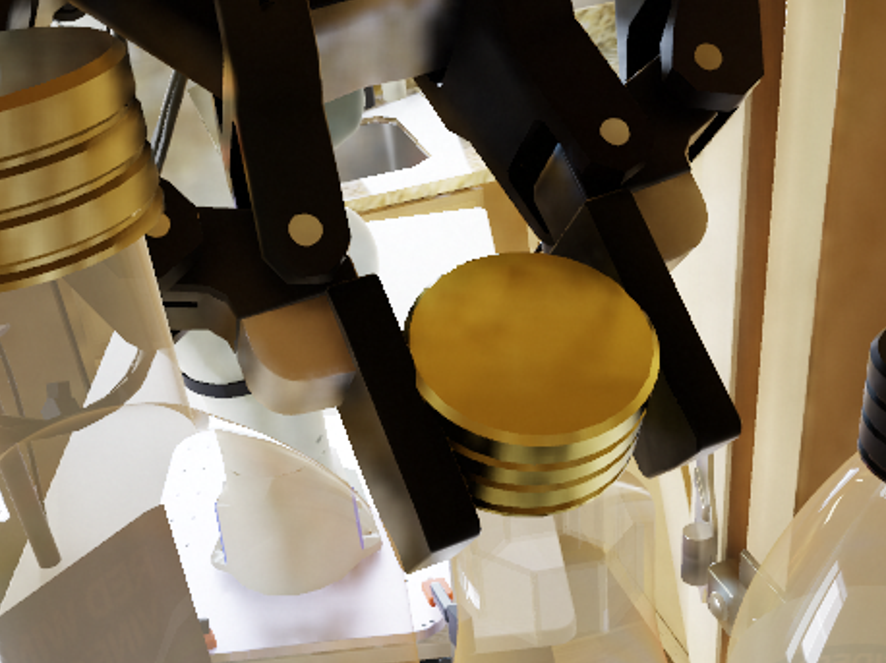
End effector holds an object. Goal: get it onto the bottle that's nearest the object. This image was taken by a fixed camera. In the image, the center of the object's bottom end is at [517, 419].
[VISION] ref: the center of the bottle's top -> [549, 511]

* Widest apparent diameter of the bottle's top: 209 px
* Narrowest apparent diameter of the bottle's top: 126 px
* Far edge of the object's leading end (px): [518, 331]
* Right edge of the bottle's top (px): [655, 505]
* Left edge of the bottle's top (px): [445, 517]
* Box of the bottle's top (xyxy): [446, 452, 655, 580]
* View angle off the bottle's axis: 52 deg
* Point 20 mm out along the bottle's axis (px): [542, 403]
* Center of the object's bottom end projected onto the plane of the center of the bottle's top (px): [525, 521]
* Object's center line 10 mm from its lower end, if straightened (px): [513, 359]
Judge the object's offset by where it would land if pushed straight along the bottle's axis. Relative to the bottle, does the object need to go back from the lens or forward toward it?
Back from the lens, 2 mm.
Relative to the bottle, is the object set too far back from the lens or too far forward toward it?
Too far forward toward the lens, 2 mm.
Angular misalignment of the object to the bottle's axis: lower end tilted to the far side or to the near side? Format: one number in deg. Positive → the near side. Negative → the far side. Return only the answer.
-20
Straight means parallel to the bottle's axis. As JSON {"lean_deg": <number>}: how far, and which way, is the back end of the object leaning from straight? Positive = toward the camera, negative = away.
{"lean_deg": 20}
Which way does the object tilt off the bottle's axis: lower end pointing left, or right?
Left
